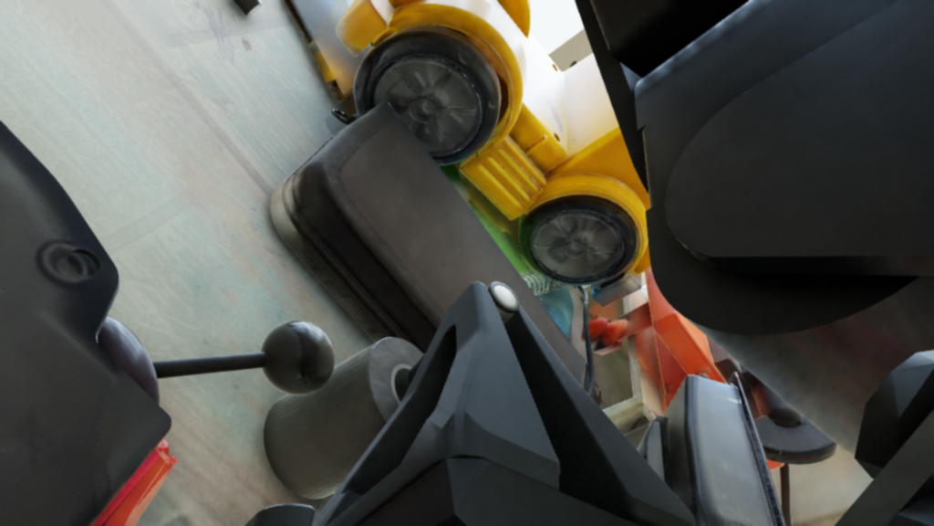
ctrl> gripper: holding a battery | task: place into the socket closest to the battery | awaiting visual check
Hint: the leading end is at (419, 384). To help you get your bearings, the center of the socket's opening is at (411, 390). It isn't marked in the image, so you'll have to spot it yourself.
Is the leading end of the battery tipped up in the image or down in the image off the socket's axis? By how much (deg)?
Down, 14°

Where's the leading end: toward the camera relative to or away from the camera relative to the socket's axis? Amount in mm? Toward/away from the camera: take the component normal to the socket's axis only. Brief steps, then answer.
Leading end at (419, 384), socket at (411, 390)
Gap along the axis ≈ 1.1 mm
Pushed straight in, it lands at (416, 385)
Its miss has a component of 7.0 px away from the camera
Scale that way ≈ 1.89 px/mm
Offset = 7.0 / 1.89 = 3.7 mm
Answer: Away, 3.7 mm

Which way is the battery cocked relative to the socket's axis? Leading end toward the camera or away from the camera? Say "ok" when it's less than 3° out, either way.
Away

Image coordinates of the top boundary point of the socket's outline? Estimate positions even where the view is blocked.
(400, 368)

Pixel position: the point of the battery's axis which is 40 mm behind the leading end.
(496, 305)

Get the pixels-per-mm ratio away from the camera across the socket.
1.9

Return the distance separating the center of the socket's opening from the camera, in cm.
18.7 cm

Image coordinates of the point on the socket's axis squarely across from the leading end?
(414, 389)

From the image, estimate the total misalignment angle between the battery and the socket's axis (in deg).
17°
